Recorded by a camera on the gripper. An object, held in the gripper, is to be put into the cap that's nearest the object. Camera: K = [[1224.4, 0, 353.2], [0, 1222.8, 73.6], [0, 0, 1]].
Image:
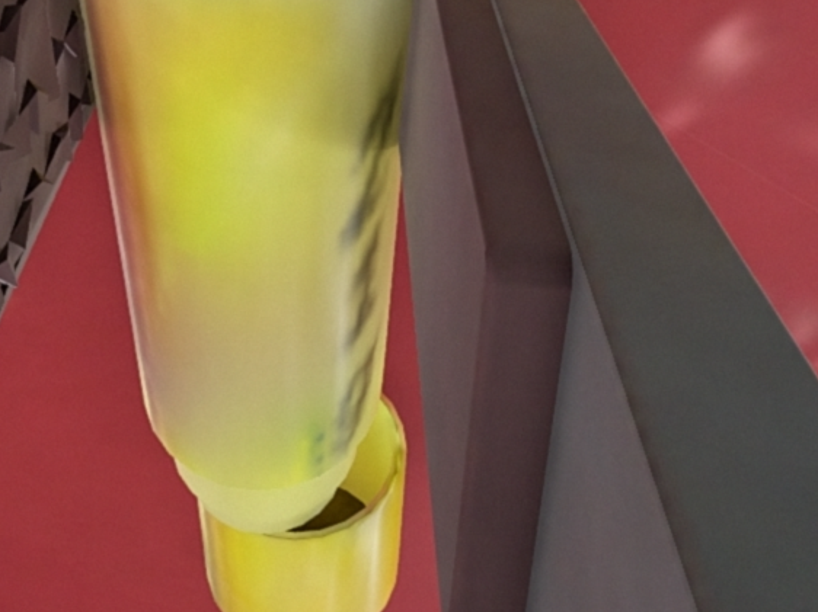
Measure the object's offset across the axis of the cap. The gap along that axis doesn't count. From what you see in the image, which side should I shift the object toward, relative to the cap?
The right
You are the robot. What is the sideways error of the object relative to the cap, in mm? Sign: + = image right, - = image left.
-3.8 mm
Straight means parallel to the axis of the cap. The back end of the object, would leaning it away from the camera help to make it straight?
Yes
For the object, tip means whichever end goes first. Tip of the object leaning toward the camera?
No
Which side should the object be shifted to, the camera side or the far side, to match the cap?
The far side, 2.2 mm.
